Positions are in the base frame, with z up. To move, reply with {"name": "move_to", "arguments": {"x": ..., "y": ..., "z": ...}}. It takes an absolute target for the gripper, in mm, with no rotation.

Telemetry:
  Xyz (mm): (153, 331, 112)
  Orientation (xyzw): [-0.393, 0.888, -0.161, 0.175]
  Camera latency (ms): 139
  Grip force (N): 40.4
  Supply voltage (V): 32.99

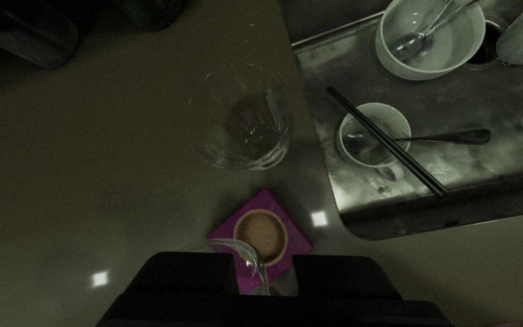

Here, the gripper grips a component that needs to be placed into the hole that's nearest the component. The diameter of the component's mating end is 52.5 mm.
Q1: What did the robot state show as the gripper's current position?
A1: (153, 331, 112)
